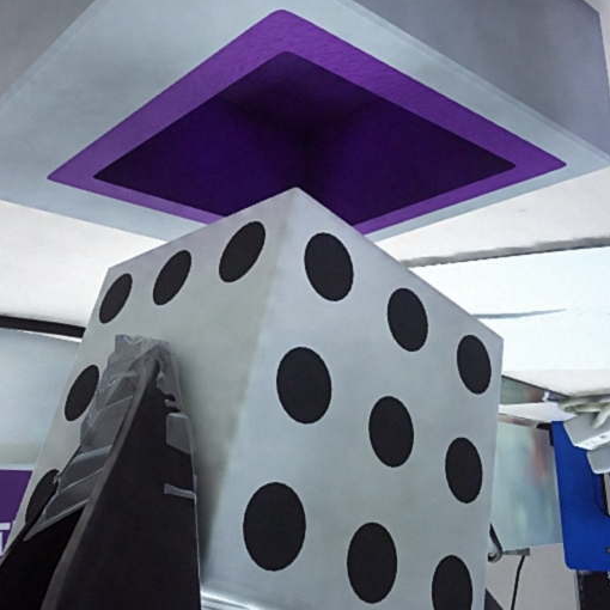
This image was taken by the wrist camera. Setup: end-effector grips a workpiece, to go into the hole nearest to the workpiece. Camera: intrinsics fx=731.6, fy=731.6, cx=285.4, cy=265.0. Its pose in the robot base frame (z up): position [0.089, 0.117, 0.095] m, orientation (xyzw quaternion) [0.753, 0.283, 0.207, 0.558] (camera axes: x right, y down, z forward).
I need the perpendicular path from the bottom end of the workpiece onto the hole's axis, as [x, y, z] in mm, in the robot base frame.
[-3.4, 4.0, 0.0]
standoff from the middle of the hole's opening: 25.0 mm
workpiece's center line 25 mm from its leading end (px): (272, 422)

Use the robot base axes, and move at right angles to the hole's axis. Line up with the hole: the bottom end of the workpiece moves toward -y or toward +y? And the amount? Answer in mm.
4.0 mm +y

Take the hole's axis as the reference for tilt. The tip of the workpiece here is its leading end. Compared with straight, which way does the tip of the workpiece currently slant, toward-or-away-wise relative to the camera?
Away from the camera

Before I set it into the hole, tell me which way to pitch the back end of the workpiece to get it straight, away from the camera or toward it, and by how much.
Away from the camera by 11.5°
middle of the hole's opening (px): (300, 172)

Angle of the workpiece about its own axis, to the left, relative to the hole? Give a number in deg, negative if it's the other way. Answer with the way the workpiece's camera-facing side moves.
-1.2

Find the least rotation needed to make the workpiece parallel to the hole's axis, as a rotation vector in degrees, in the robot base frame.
[1, 16, 0]
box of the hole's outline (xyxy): [89, 48, 519, 241]
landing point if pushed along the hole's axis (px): (299, 182)
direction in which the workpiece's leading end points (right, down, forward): [0.21, -0.86, 0.46]

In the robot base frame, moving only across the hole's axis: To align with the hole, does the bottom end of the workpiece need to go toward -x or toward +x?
-x
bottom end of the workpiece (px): (300, 300)

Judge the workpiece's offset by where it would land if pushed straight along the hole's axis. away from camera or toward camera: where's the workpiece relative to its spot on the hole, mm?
away from camera, 5.3 mm

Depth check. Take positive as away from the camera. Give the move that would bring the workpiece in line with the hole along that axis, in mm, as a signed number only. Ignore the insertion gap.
-5.3
